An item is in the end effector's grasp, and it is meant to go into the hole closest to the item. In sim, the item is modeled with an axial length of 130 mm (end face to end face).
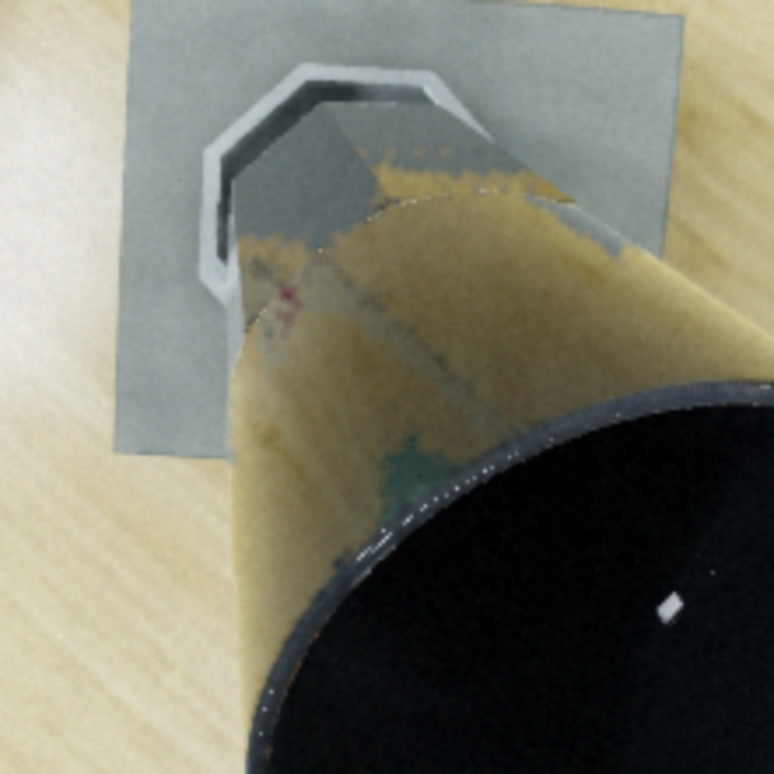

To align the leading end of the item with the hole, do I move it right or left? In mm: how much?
Left, 0.5 mm
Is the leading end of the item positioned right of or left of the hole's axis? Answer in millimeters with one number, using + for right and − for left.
+0.5
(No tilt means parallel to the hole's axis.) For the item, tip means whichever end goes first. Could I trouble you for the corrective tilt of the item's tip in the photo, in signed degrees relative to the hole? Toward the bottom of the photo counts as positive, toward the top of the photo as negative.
+12°
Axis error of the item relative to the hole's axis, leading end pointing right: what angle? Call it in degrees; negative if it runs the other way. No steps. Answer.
-8
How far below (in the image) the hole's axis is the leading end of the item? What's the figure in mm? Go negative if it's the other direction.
-0.3
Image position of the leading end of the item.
[366, 234]
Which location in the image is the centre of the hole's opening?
[358, 223]
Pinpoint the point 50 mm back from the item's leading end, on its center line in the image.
[440, 362]
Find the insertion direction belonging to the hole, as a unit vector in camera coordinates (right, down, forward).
[0.00, -0.16, 0.99]
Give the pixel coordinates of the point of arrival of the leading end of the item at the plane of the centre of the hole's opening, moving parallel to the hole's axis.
[361, 221]
